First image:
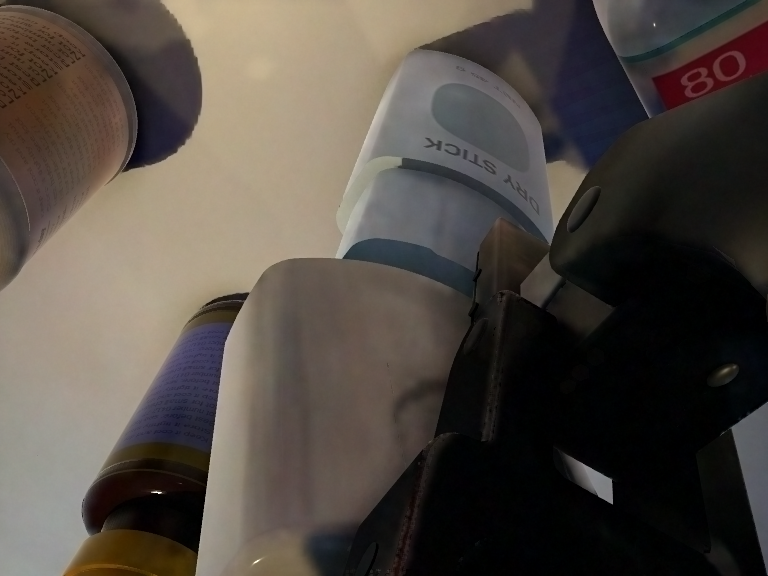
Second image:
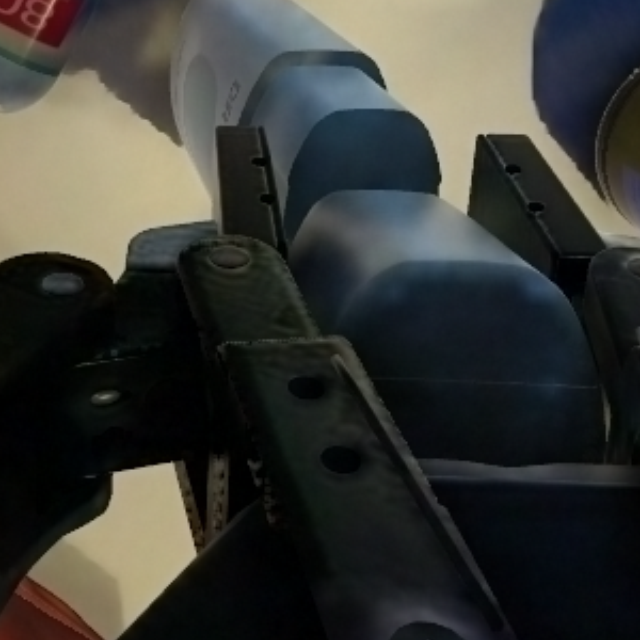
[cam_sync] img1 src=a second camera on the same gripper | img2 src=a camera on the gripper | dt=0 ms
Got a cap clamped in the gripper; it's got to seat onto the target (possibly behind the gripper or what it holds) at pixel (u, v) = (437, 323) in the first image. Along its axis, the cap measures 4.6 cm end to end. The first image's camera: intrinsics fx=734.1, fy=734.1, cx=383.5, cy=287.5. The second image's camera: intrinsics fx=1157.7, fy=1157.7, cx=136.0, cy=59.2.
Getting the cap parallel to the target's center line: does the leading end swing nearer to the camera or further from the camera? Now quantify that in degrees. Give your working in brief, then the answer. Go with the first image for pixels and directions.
If it were straight, the cap would be seen about 41° from end-on
It's seen about 38° from end-on
Its rear end leans 41 - 38 = 3° nearer to the camera, so its leading end points further from the camera
So: Nearer, 3°

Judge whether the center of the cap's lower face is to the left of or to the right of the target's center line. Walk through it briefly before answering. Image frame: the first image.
Leading end at (386, 363), target at (437, 323)
Gap along the axis ≈ 20.4 mm
Pushed straight on, it lands at (402, 285)
Its miss has a component of 40.3 px to the left
Scale that way ≈ 5.92 px/mm
Offset = 40.3 / 5.92 = 6.8 mm
So: Left

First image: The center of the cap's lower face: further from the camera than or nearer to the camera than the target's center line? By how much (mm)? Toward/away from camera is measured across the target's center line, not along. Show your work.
The first image: leading end at (386, 363), target at (437, 323)
The second image: leading end at (376, 352), target at (360, 234)
Let g be the gap along the axis, d the offset away from the first image's camera, and s the offset to the right in the first image
s ≈ -6.8 mm
In the first image it looks 6.6 mm out along the axis: 0.6 g + 0.8 d + 0.04 s = 6.6
In the second image it looks -8.4 mm across the axis (right is positive): 0.96 d + 0.29 s = -8.4
Solving: g = 20.4 mm, d = -6.7 mm
So: Nearer, 6.7 mm

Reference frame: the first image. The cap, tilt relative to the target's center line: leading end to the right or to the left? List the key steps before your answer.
Leading end at (386, 363)
10 mm back along its center line: (395, 409)
If it were straight, that would be at (377, 411)
The difference has a component of 17.6 px to the right
At about 7.54 px/mm, that's 17.6 / 7.54 = 2.3 mm
Its rear end leans asin(2.3 / 10) = 13° that way, so its leading end points to the left
So: Left

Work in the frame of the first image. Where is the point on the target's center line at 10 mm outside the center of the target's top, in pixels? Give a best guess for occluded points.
(432, 360)

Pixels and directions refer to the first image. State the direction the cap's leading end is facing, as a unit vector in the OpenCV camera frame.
[-0.11, -0.52, 0.85]

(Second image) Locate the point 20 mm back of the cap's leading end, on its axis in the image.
(406, 403)

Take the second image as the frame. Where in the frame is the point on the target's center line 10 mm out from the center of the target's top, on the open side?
(381, 260)

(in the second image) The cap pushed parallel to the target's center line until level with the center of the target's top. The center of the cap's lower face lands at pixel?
(333, 288)

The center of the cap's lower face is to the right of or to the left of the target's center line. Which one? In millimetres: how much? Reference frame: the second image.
Left, 3.8 mm

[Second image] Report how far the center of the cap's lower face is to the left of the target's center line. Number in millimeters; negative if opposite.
+3.8

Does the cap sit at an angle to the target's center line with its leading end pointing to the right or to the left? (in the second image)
Right

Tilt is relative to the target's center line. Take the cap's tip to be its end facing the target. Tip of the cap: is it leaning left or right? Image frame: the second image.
Right.
